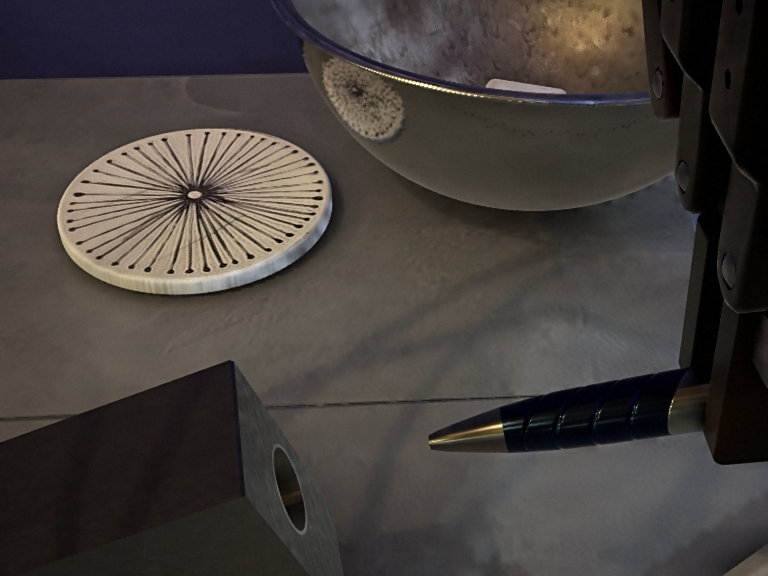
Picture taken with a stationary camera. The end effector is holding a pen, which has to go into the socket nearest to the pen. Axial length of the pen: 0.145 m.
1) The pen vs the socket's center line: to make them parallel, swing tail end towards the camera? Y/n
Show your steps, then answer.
If it were straight, the pen would be seen about 85° from end-on
It's seen about 82° from end-on
Its tail end leans 85 - 82 = 3° towards the camera, so its leading end points away from the camera
Final answer: no
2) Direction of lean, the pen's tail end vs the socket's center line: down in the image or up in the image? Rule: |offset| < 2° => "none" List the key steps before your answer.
Leading end at (430, 442)
30 mm back along its center line: (592, 415)
If it were straight, that would be at (583, 389)
The difference has a component of 26.9 px down in the image
At about 5.6 px/mm, that's 26.9 / 5.6 = 4.8 mm
Its tail end leans asin(4.8 / 30) = 9° that way, so its leading end points up in the image
Final answer: down
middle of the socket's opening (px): (289, 488)
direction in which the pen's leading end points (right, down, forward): [-0.97, 0.19, 0.16]
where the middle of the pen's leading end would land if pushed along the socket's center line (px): (288, 491)
